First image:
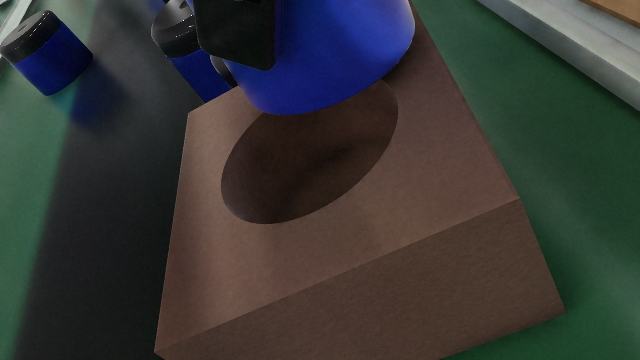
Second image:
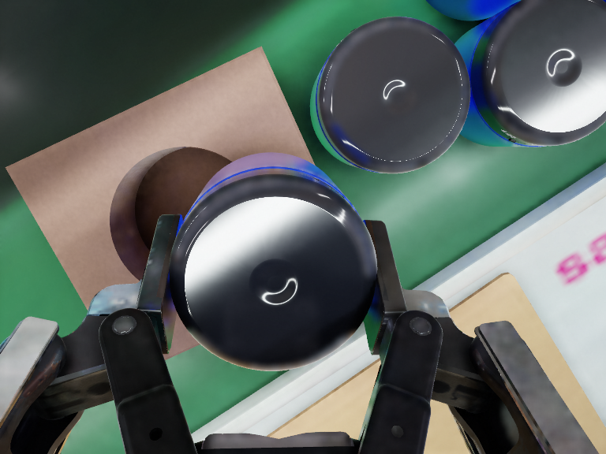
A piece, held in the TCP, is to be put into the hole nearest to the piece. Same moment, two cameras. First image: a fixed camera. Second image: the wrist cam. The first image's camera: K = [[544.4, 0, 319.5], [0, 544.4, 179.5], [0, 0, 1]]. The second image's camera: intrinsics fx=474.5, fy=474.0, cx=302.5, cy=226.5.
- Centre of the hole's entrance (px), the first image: [304, 141]
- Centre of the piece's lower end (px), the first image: [326, 54]
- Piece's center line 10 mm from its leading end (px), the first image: [314, 28]
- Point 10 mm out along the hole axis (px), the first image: [287, 118]
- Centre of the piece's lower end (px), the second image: [271, 230]
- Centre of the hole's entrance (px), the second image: [188, 224]
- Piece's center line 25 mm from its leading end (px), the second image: [273, 251]
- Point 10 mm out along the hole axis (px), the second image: [183, 229]
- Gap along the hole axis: 6.8 mm
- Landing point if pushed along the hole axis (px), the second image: [271, 227]
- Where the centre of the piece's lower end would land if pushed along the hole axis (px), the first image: [336, 70]

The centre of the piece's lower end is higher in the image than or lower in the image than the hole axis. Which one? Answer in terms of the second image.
Lower

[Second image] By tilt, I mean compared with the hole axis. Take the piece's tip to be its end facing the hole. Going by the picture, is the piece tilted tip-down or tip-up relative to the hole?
tip-up

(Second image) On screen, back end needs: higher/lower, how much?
Higher, 5°

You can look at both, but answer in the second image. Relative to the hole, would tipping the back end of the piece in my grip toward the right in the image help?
No

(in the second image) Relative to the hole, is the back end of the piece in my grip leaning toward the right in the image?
Yes
